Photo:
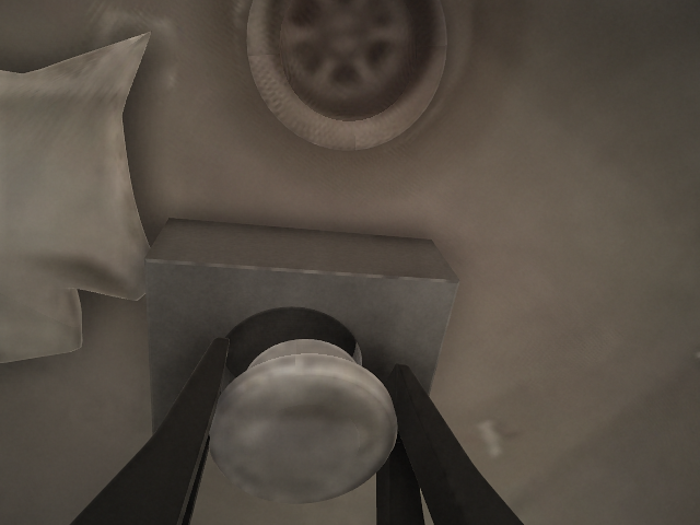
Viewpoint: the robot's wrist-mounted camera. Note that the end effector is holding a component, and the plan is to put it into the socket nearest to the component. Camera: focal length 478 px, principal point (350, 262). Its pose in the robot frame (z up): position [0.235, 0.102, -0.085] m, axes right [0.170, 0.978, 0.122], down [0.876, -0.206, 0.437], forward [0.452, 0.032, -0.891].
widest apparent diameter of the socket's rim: 148 px
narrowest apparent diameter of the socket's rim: 117 px
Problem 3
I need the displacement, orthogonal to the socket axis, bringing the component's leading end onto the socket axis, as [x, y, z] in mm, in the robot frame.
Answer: [-3.3, -2.6, 0.0]
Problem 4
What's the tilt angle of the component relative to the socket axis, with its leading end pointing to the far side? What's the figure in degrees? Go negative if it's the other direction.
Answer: -1
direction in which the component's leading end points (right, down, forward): [-0.11, -0.45, 0.88]
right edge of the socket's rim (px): (362, 365)
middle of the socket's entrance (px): (289, 369)
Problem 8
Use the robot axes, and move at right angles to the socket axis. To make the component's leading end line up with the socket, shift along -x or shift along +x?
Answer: -x
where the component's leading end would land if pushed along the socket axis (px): (302, 377)
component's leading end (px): (303, 387)
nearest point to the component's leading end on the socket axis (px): (289, 380)
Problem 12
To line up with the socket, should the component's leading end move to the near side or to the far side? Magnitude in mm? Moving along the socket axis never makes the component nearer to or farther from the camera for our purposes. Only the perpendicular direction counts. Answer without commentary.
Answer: 2.8 mm to the near side
